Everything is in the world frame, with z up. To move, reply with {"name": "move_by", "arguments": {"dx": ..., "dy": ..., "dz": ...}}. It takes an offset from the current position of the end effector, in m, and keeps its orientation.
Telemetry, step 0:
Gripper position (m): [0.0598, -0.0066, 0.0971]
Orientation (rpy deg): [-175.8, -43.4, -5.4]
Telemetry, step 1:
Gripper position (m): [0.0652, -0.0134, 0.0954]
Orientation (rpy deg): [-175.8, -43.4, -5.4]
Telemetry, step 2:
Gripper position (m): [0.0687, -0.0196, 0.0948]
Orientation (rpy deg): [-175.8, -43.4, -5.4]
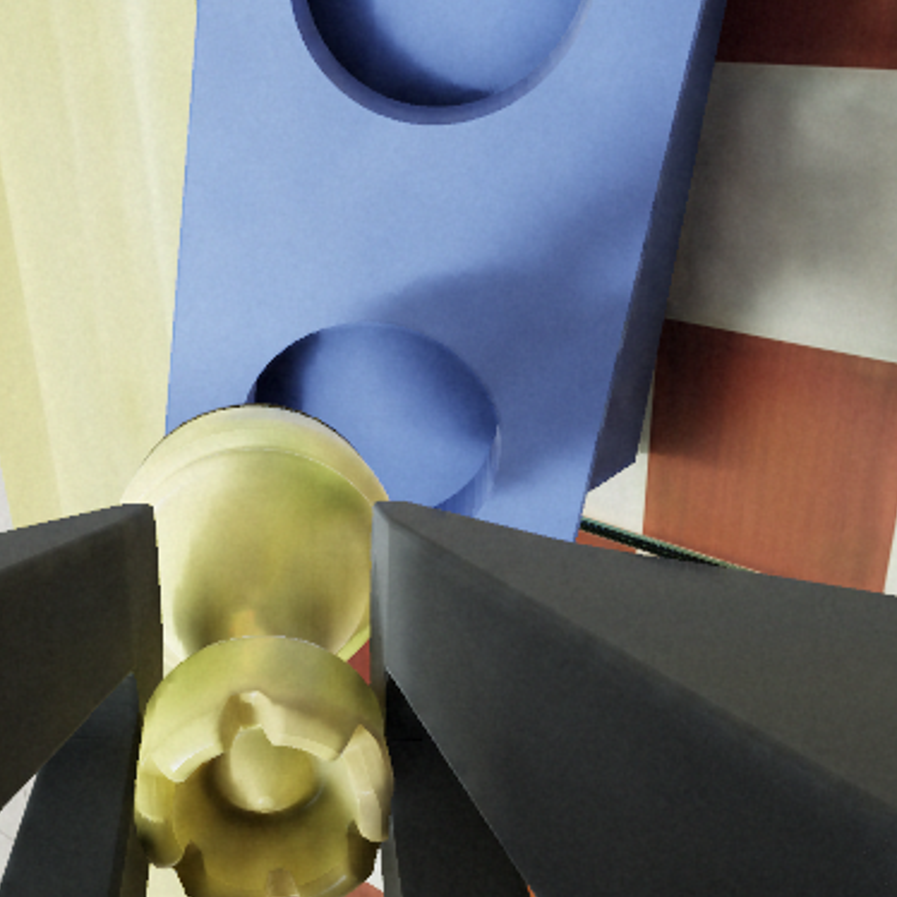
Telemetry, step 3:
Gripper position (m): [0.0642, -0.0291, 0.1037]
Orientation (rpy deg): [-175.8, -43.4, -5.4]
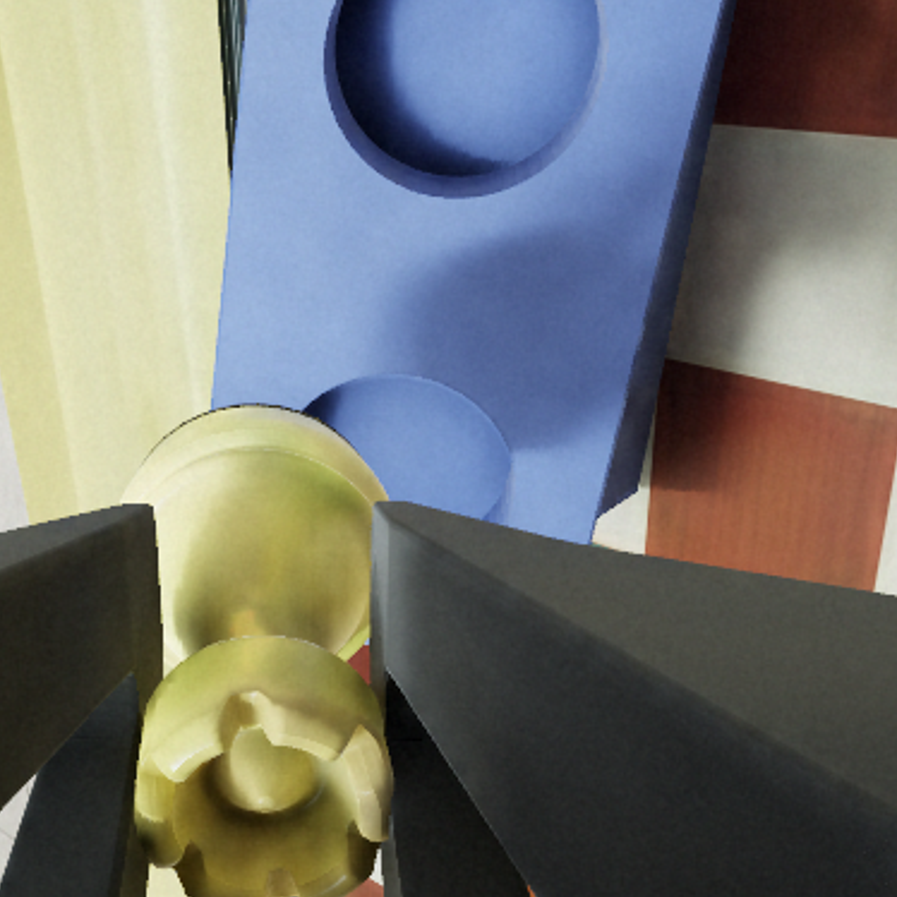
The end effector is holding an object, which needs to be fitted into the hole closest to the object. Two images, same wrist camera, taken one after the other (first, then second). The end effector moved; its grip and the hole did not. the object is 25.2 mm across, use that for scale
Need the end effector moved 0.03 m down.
{"name": "move_by", "arguments": {"dx": 0.0000, "dy": 0.0000, "dz": -0.0300}}
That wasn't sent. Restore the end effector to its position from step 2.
{"name": "move_by", "arguments": {"dx": 0.0045, "dy": 0.0095, "dz": -0.0089}}
